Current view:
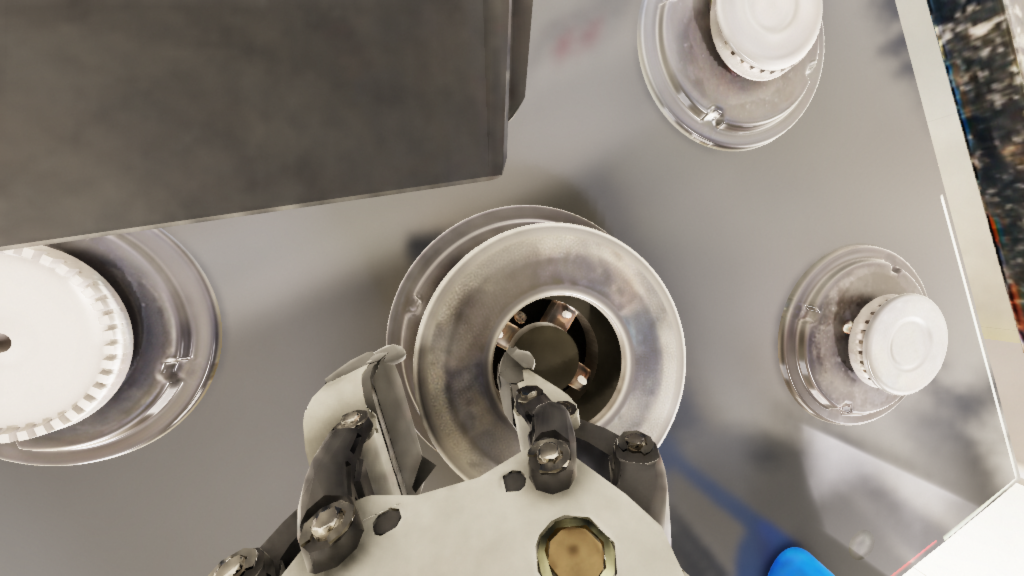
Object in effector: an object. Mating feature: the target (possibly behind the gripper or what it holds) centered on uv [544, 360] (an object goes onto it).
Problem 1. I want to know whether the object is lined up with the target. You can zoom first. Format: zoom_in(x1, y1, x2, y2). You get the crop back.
zoom_in(330, 100, 740, 510)
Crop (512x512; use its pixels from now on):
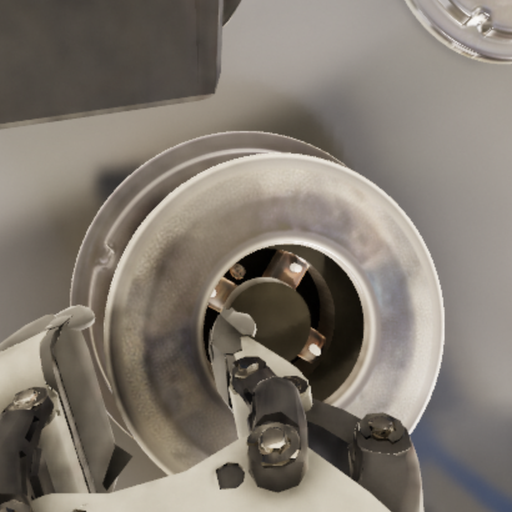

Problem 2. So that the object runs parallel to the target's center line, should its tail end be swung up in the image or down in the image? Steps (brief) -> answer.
Leading end at (285, 327)
10 mm back along its center line: (294, 333)
If it were straight, that would be at (294, 335)
The difference has a component of 2.4 px up in the image
At about 2.69 px/mm, that's 2.4 / 2.69 = 0.9 mm
Its tail end leans asin(0.9 / 10) = 5° that way, so its leading end points down in the image
Answer: Down

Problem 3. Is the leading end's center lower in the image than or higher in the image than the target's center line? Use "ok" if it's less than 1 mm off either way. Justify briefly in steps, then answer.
Leading end at (285, 327), target at (268, 325)
Gap along the axis ≈ 22.8 mm
Pushed straight on, it lands at (270, 312)
Its miss has a component of 12.9 px up in the image
Scale that way ≈ 2.2 px/mm
Offset = 12.9 / 2.2 = 5.9 mm
Answer: Higher
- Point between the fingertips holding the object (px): (158, 350)
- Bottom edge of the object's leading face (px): (289, 505)
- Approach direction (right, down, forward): [-0.16, -0.06, 0.99]
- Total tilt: 5°
